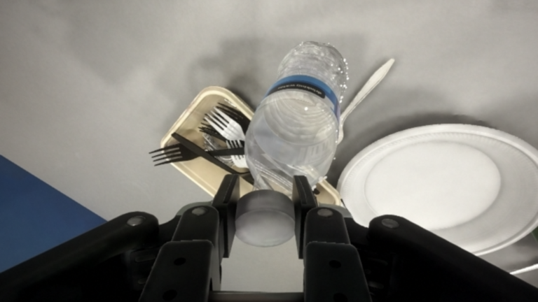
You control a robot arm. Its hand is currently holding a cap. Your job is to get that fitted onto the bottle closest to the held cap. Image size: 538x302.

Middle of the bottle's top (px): (271,198)
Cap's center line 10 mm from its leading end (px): (264,226)
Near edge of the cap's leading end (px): (271,188)
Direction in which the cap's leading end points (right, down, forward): [-0.01, -0.62, 0.79]
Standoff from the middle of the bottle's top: 10 mm
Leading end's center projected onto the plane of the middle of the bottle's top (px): (269,195)

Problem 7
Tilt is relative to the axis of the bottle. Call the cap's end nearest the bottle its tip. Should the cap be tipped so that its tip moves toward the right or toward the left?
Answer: Its tip should move toward the right.

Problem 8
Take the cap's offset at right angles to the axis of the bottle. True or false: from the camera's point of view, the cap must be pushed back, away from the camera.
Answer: True

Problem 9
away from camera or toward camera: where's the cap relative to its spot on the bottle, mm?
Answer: toward camera, 1 mm
